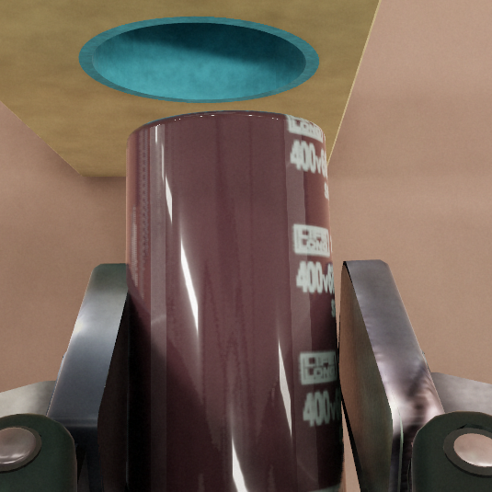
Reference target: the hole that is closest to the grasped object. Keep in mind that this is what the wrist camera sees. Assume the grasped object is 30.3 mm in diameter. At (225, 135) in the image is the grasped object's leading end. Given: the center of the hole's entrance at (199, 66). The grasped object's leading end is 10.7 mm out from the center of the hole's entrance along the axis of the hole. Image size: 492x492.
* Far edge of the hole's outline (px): (200, 99)
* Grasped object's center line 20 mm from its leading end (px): (229, 266)
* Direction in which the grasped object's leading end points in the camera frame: [-0.02, -0.97, 0.24]
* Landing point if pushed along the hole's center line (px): (225, 70)
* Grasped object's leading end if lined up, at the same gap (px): (198, 132)
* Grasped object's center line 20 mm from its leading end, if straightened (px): (224, 266)

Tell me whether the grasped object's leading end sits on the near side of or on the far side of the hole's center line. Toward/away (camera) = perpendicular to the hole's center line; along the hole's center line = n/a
Far side

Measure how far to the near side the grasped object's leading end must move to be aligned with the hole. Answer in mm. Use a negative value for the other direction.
1.6

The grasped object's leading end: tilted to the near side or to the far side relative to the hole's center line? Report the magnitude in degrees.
1° to the near side

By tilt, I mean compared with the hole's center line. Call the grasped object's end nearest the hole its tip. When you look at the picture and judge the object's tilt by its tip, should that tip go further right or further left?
The tip should go further right.

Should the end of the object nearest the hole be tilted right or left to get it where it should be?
right

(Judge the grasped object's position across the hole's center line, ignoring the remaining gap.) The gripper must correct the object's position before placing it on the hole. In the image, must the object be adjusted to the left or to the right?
To the left
